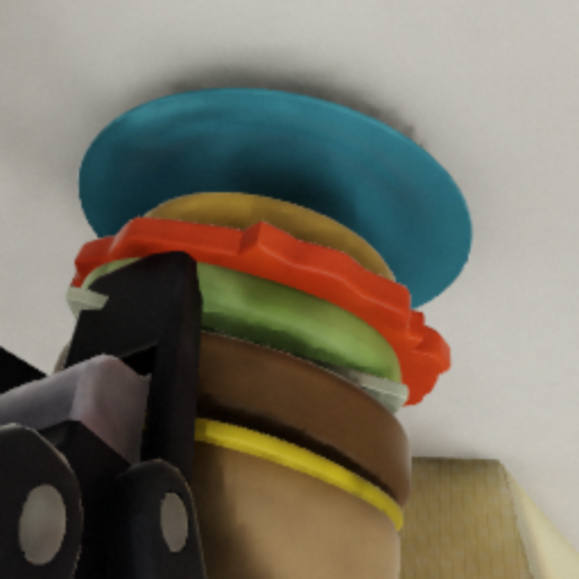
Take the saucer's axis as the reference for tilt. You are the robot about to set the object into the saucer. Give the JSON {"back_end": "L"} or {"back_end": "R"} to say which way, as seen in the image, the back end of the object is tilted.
{"back_end": "L"}
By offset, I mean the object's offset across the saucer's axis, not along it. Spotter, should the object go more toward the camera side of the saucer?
No
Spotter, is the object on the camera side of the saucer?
Yes
